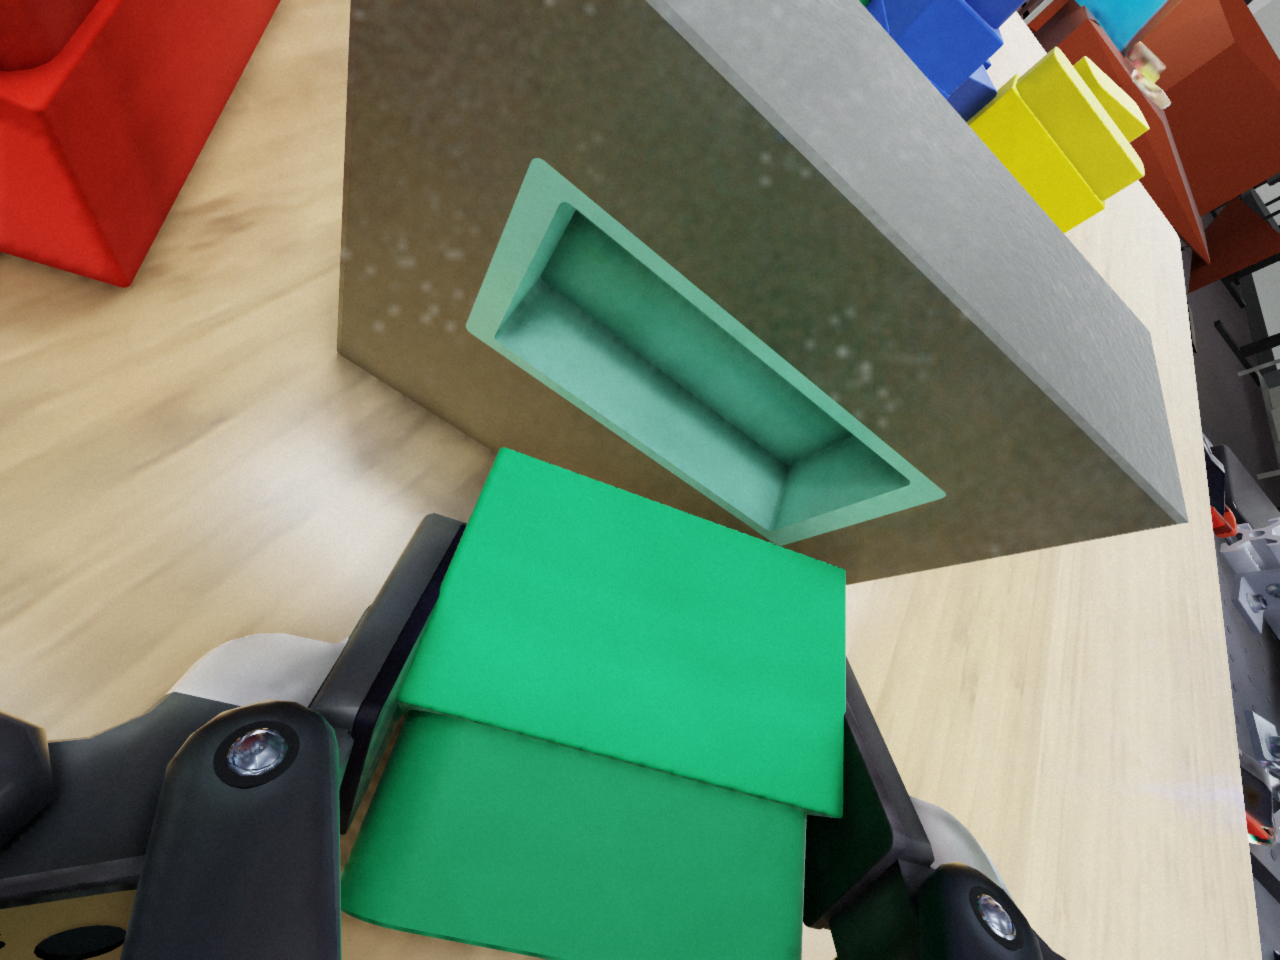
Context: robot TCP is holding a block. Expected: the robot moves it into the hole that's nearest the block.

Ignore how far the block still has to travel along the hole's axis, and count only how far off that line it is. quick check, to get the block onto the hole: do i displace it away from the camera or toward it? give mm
toward the camera, 26 mm
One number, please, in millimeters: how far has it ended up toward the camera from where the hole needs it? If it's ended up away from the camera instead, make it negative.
-26 mm
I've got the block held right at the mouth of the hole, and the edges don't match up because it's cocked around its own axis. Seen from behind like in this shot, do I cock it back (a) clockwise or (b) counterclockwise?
a
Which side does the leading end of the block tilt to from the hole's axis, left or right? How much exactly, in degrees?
left, 9 degrees
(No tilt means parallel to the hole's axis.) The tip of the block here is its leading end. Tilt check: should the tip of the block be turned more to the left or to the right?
right
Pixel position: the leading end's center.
(653,544)
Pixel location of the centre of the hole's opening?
(692,407)
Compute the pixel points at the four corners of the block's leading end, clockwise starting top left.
(500,444), (848,570), (758,613), (485,522)
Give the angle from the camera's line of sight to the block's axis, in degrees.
65 degrees
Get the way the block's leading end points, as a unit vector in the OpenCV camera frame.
[0.20, -0.83, 0.53]
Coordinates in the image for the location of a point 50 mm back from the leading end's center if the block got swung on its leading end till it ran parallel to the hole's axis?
(532,840)
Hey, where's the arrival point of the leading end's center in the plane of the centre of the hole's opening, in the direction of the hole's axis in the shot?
(675,489)
